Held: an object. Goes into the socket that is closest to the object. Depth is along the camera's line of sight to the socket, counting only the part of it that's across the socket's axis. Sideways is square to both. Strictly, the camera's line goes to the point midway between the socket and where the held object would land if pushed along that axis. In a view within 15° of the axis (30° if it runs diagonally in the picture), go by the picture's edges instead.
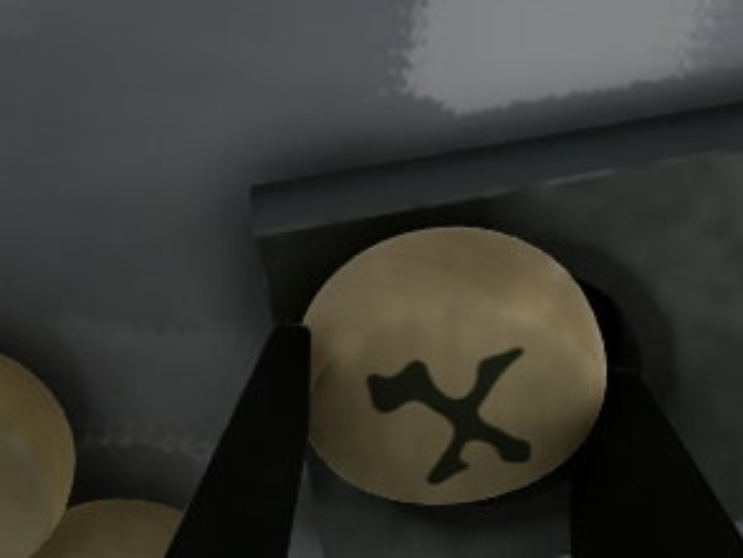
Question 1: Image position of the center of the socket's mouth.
(505, 395)
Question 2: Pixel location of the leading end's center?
(442, 335)
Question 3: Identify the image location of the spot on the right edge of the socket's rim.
(639, 343)
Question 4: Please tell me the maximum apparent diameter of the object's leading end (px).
284
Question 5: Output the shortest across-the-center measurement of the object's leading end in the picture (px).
205
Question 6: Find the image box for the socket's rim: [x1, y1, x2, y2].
[364, 268, 642, 504]
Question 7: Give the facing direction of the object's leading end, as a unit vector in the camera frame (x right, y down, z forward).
[-0.07, -0.68, 0.73]
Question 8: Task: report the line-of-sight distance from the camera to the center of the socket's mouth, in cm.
13.0 cm
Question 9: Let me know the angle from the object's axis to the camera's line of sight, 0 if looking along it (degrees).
43.8
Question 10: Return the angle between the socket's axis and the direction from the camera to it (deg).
37.4
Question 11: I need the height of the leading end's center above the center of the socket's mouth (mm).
5
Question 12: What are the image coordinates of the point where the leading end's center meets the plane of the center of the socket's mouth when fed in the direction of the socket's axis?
(435, 318)
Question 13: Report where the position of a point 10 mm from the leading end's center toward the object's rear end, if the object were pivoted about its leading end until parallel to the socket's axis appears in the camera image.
(458, 379)
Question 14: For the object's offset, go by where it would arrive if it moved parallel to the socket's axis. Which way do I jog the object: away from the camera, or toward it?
away
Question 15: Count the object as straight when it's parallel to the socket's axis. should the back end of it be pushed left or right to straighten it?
right
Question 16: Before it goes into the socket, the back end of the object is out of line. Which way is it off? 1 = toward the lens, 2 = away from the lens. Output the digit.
2
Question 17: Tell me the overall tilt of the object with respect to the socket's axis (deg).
13.1
